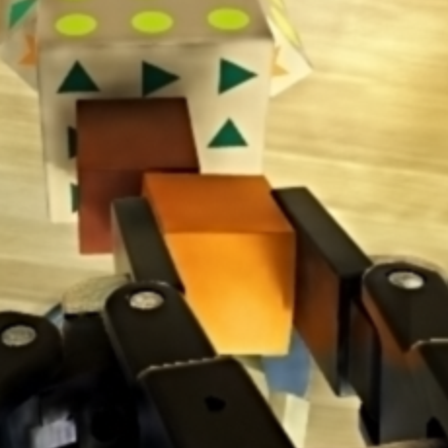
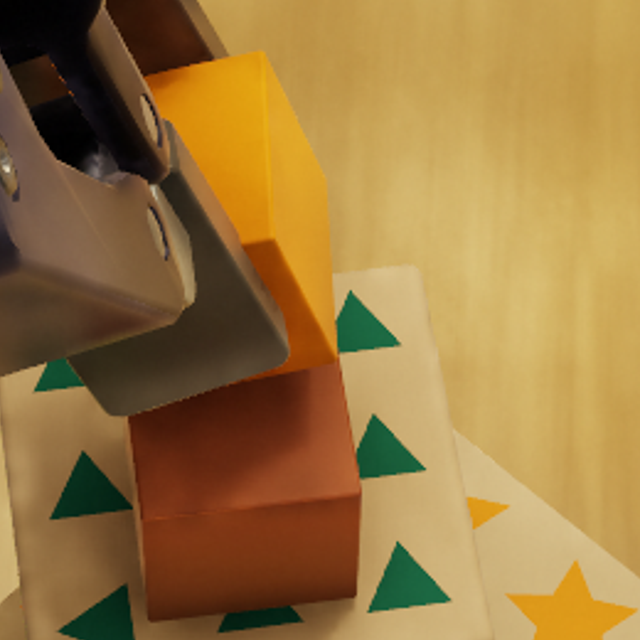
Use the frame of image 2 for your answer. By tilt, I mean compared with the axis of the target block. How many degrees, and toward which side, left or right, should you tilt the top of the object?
17 degrees, right
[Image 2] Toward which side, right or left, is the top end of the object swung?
left
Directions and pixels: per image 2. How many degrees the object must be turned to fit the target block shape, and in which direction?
5° counterclockwise
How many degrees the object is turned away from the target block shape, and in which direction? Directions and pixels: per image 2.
5° clockwise
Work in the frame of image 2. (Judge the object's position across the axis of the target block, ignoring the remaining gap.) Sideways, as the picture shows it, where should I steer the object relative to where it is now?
Further right
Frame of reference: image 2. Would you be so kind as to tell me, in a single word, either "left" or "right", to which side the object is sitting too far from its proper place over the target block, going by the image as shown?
left
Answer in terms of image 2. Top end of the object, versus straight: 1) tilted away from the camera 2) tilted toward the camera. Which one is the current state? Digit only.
1
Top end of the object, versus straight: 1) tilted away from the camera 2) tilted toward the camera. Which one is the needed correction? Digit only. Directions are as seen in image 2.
2
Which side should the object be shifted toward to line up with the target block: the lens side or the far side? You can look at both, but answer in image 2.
the lens side
